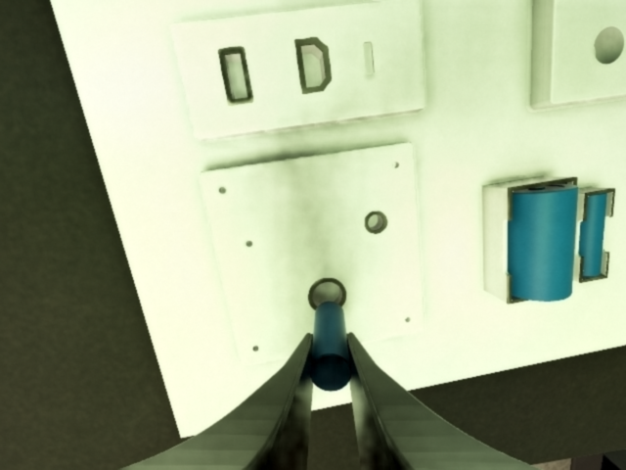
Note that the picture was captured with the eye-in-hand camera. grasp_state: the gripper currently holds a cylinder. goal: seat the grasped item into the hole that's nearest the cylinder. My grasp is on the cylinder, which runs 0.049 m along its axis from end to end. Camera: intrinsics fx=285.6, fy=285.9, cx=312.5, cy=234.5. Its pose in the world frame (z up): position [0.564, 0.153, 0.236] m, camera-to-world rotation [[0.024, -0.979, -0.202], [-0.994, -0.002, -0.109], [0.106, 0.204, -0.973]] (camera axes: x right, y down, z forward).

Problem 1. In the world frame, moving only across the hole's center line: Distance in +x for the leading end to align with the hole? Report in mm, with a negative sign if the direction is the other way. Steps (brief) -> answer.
Move right ≈ 2.4 mm, along [0.35, -0.94, 0.00]
Move away from the camera ≈ -7.5 mm, along [-0.94, -0.35, 0.00]
x: 2.4 × 0.35 + -7.5 × -0.94 = 7.9 mm
Answer: 7.9
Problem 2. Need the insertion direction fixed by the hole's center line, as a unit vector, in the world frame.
[0.00, 0.00, -1.00]
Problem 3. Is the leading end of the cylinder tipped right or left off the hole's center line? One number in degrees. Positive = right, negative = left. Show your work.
Leading end at [329, 314]
30 mm back along its center line: [329, 345]
If it were straight, that would be at [340, 346]
The difference has a component of 9.4 px left
At about 2.25 px/mm, that's 9.4 / 2.25 = 4.2 mm
Its back end leans asin(4.2 / 30) = 8° that way, so its leading end points right
Answer: 8
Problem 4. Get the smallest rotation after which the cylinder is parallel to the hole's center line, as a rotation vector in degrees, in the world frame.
[9, -1, 0]
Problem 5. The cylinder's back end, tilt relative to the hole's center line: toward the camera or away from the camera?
toward
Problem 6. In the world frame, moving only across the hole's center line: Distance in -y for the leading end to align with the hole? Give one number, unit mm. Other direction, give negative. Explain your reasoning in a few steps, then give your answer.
Move right ≈ 2.4 mm, along [0.35, -0.94, 0.00]
Move away from the camera ≈ -7.5 mm, along [-0.94, -0.35, 0.00]
y: 2.4 × -0.94 + -7.5 × -0.35 = 0.4 mm
Answer: -0.4
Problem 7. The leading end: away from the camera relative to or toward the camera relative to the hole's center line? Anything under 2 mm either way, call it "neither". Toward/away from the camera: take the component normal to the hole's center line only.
away
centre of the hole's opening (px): [327, 296]
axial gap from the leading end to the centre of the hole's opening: 6.4 mm
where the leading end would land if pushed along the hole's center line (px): [327, 309]
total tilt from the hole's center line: 9 deg
